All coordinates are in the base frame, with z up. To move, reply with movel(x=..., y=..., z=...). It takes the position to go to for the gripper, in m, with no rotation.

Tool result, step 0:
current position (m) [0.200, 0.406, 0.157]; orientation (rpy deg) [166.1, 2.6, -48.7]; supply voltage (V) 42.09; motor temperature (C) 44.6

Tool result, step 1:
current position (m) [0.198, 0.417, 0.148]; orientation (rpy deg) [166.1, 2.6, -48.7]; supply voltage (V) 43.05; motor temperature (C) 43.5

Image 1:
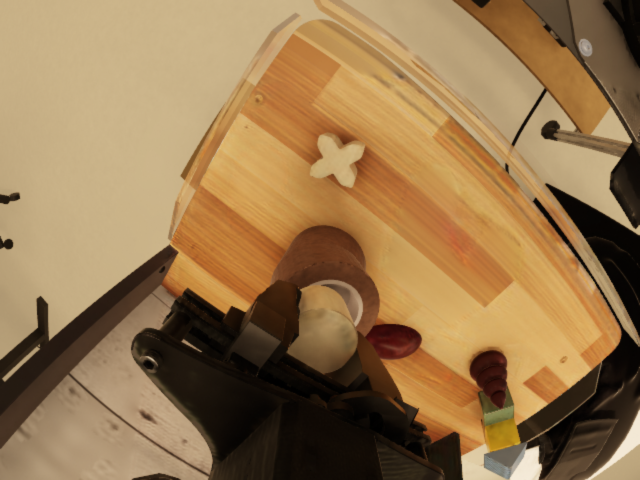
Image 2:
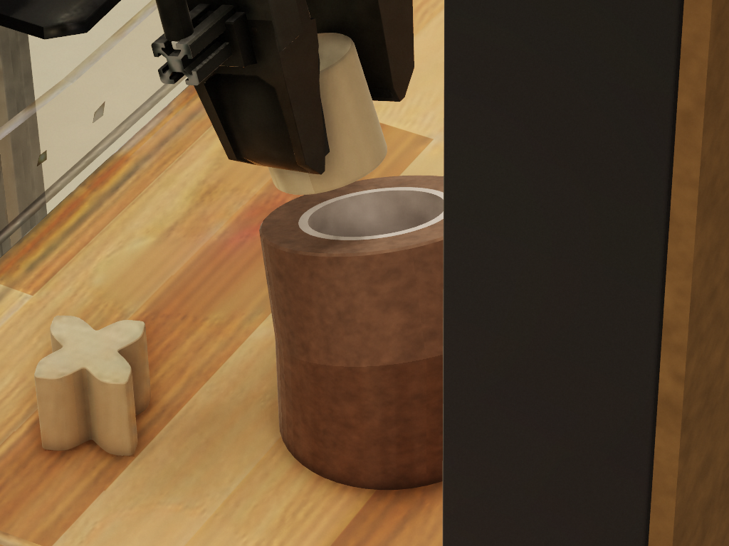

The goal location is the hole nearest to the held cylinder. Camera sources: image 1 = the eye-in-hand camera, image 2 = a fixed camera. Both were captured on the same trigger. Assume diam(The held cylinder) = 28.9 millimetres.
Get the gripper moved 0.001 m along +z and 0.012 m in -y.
movel(x=0.198, y=0.405, z=0.149)
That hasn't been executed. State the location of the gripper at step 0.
[0.200, 0.406, 0.157]
